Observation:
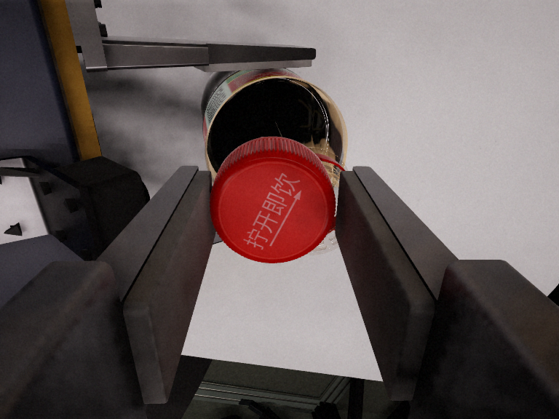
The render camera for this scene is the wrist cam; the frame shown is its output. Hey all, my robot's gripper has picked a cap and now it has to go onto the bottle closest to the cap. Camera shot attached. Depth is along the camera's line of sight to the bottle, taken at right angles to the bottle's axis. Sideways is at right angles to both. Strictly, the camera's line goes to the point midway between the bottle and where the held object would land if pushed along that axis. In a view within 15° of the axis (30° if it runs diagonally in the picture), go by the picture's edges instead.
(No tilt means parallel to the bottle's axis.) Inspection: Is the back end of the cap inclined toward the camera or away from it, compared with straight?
The back end is inclined 8° toward the camera.
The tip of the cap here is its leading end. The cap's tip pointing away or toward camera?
away
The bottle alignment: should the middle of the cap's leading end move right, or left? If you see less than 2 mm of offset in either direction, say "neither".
Right
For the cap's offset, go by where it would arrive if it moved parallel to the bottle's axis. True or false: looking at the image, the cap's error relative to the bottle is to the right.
False
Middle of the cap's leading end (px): (272, 192)
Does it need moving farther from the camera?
Yes.
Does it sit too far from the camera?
No.
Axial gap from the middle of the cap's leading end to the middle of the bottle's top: 0.3 cm
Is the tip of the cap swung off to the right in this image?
Yes.
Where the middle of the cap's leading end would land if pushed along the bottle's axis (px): (270, 187)
